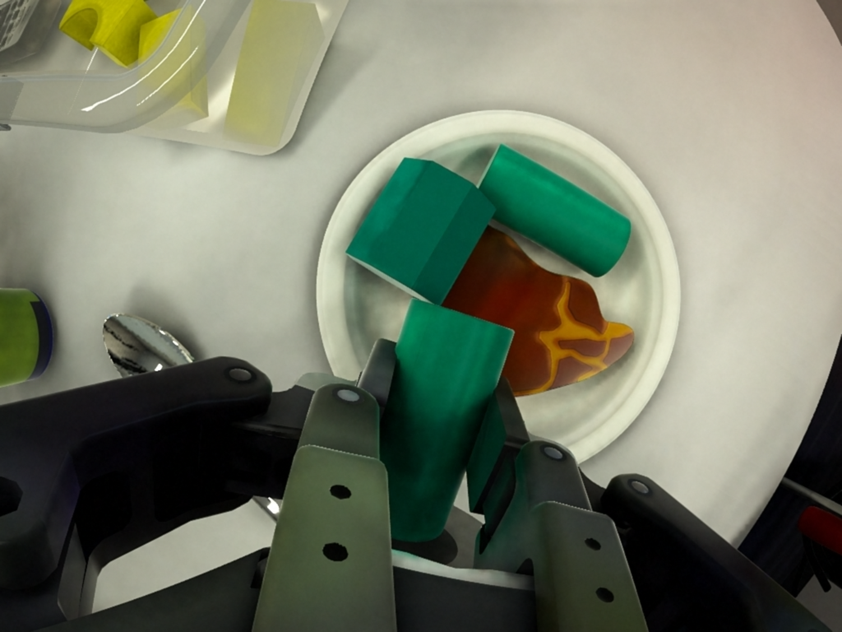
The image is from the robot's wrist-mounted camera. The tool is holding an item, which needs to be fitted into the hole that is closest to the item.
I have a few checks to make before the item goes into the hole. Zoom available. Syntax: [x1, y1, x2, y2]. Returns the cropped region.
[210, 232, 610, 632]
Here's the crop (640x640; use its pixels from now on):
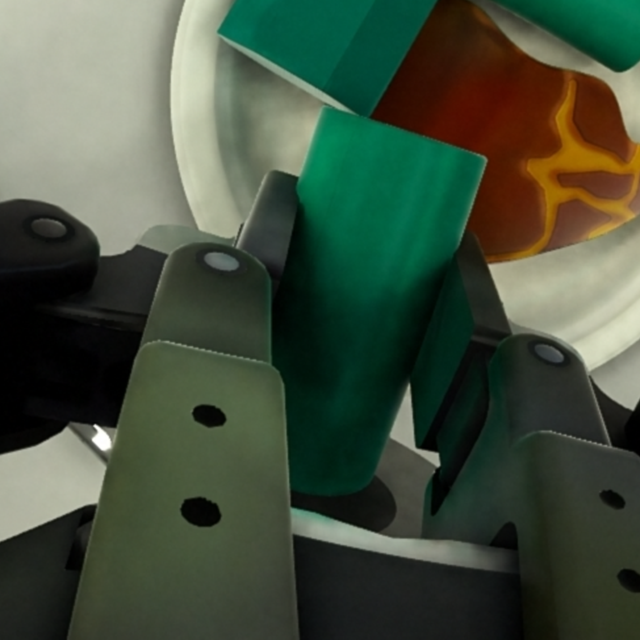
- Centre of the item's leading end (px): [297, 451]
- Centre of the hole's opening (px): [312, 483]
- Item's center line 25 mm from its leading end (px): [340, 327]
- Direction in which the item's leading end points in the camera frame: [-0.31, 0.95, 0.03]
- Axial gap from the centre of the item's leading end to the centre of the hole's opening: 5 mm
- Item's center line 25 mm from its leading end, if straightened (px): [341, 327]
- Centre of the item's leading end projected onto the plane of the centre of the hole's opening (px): [289, 473]
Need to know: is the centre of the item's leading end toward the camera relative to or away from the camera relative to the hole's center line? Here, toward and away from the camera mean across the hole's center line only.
Away
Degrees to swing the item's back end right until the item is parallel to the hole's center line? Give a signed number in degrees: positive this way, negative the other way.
0
